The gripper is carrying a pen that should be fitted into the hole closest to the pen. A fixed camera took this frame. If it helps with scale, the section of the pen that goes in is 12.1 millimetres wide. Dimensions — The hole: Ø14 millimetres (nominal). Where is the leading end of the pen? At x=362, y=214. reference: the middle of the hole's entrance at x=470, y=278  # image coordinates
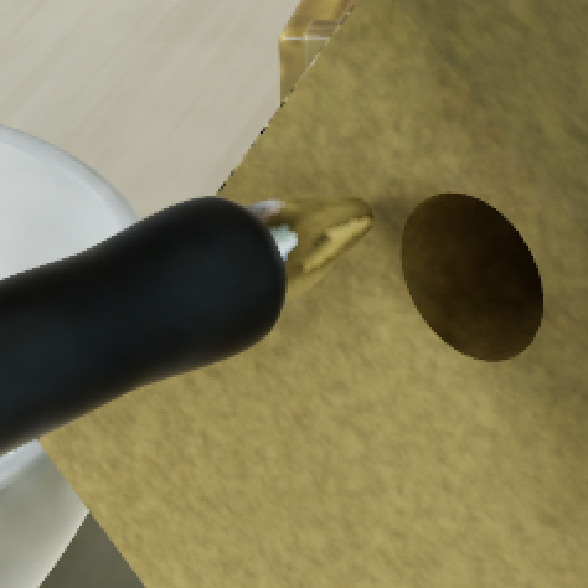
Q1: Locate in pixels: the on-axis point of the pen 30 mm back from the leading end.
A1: x=80, y=332
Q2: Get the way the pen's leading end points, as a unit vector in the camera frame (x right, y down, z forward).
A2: [0.73, -0.36, 0.58]
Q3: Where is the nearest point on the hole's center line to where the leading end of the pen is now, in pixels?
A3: x=453, y=288
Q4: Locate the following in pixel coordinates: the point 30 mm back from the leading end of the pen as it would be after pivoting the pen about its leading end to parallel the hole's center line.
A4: x=85, y=363
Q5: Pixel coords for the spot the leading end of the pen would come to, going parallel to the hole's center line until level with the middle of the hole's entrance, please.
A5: x=379, y=204
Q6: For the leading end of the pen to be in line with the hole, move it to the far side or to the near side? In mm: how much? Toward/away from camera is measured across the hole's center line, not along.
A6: Near side, 5.0 mm
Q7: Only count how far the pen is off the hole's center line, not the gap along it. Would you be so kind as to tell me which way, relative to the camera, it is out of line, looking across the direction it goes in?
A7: Away from the camera
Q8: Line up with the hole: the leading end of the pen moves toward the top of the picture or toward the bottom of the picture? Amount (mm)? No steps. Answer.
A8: Down, 8.5 mm
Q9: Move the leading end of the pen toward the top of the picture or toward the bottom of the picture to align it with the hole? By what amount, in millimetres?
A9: Down, 8.5 mm
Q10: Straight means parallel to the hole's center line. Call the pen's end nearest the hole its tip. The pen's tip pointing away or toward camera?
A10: away
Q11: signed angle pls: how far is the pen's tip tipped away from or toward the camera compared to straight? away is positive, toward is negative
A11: +2°
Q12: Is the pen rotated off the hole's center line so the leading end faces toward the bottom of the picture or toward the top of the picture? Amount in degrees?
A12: Down, 4 degrees
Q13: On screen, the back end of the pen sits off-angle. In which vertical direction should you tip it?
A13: Down
